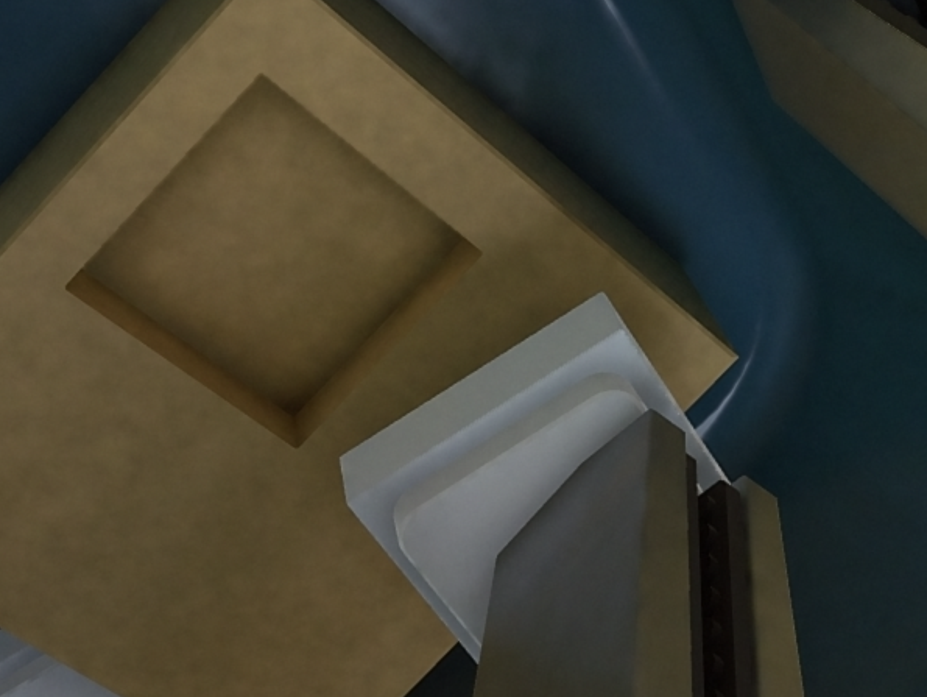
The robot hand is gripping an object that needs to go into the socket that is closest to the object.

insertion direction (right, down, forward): [-0.26, -0.41, 0.87]
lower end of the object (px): (550,482)
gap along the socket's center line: 32.4 mm
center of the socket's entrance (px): (279,270)
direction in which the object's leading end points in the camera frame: [-0.27, -0.40, 0.87]
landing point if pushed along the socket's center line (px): (503,350)
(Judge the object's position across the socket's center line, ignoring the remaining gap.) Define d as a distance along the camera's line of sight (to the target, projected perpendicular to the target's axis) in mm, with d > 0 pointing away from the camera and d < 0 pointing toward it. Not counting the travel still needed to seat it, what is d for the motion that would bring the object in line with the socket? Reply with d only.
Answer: -16.5
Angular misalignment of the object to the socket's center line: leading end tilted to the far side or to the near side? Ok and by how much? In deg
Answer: far side, 0.4°
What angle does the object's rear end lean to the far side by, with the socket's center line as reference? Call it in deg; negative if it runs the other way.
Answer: -0.4
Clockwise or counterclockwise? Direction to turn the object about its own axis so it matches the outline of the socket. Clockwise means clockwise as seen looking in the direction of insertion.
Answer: counterclockwise
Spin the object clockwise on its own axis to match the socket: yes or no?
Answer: no
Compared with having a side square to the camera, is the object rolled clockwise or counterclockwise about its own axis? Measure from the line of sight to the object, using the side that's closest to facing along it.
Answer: counterclockwise
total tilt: 0.6°
